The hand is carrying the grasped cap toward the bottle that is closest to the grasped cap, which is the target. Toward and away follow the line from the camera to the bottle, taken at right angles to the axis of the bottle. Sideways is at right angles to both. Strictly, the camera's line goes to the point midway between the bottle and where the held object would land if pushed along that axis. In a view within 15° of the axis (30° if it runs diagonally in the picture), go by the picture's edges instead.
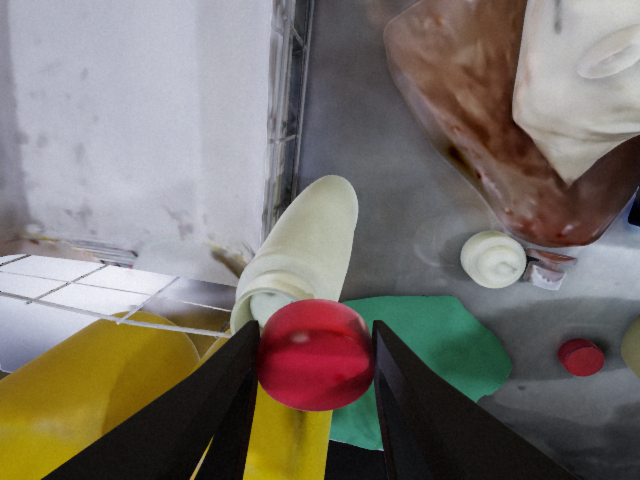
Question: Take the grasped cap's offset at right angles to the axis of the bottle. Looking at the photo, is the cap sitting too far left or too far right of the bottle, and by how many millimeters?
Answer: Too far right, 17.2 mm

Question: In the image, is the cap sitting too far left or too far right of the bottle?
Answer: Right

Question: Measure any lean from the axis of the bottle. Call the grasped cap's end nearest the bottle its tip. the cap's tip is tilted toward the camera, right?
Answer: yes

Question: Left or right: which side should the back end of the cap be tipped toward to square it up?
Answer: Left

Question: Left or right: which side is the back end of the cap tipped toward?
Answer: Right
